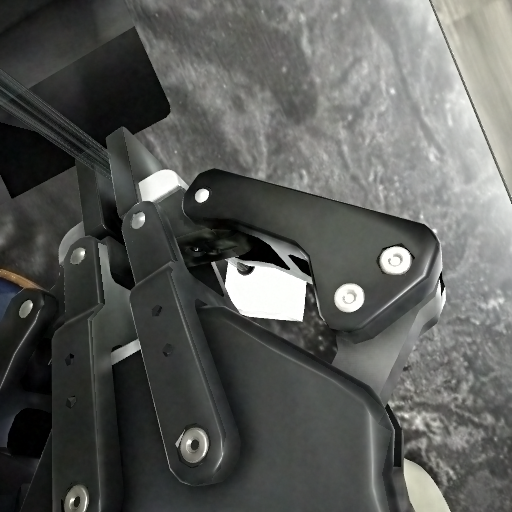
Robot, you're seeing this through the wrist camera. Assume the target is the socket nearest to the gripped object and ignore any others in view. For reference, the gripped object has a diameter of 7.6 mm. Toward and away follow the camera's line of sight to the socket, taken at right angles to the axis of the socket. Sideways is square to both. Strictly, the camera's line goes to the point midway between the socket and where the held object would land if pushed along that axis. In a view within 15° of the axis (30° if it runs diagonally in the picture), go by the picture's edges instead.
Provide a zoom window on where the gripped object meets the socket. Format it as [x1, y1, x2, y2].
[190, 230, 290, 330]
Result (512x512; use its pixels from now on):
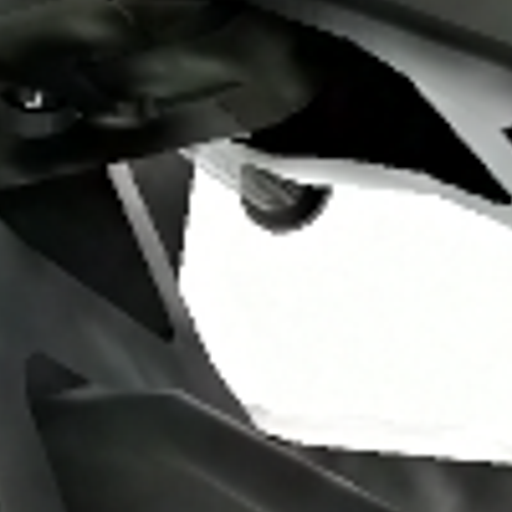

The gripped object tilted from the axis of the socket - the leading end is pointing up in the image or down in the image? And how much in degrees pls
Hard to tell from this view: probably between 7.0° up and 34.0° down. I'd look again from closer, or from another side.

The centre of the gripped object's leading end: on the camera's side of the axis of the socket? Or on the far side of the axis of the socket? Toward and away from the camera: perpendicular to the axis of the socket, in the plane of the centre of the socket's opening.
camera's side

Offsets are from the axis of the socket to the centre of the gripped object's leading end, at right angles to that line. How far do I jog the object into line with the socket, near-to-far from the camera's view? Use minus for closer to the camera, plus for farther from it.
+2.4 mm

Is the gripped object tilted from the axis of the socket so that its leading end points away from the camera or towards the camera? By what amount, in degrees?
Unclear from this view: probably between 12.0° towards and 28.0° away. A closer look or another angle would help.

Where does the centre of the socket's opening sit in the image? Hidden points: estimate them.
(286, 182)

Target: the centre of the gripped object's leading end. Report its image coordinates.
(277, 178)

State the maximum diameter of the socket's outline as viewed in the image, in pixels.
89 px

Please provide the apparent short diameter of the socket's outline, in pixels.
80 px

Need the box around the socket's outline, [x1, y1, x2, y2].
[245, 139, 327, 226]

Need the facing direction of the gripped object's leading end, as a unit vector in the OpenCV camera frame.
[0.37, 0.30, 0.88]

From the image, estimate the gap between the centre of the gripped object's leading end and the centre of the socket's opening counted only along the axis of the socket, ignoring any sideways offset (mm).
7.3 mm

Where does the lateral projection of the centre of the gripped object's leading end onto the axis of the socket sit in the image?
(260, 168)

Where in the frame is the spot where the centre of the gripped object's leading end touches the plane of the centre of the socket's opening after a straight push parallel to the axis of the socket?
(302, 192)
